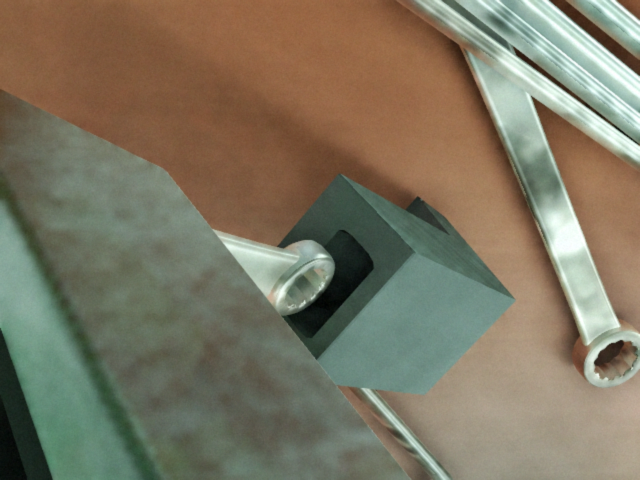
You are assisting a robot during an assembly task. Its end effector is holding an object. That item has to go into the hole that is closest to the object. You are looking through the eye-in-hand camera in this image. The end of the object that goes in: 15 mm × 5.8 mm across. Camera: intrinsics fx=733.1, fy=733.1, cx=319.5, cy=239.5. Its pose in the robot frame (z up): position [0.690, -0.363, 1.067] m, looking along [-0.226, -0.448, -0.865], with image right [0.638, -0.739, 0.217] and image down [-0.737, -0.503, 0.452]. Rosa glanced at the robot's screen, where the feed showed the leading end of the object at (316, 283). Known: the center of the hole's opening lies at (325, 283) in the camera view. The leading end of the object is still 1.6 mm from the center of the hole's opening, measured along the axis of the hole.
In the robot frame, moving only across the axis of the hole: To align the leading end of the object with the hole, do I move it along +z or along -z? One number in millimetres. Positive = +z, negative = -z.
0.6
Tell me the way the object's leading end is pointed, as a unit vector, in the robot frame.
[-0.01, -0.83, -0.56]
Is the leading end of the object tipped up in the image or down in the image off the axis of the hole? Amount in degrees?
up, 2 degrees
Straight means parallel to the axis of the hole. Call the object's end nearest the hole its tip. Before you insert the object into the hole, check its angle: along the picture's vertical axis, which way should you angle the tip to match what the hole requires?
Down
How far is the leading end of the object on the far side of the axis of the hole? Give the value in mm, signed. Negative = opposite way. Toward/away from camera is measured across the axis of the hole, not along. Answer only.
1.0
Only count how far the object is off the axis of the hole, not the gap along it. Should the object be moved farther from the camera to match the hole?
No
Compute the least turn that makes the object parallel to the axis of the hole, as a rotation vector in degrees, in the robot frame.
[-5, 0, 1]
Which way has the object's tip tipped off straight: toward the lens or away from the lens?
Away from the lens, by 5°.
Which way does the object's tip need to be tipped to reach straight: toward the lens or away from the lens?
Toward the lens, by 5°.
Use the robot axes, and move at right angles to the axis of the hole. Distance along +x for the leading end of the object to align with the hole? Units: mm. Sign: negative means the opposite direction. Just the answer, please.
0.8
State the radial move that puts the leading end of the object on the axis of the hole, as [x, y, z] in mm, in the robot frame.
[0.8, -0.3, 0.6]
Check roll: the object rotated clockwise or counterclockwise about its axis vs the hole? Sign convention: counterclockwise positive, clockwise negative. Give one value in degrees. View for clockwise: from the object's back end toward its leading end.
1
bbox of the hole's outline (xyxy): [276, 225, 378, 342]
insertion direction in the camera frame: [0.54, 0.22, 0.81]
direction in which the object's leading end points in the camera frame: [0.49, 0.17, 0.86]
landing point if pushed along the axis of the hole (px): (320, 284)
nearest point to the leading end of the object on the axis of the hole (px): (320, 282)
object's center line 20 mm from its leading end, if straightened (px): (252, 263)
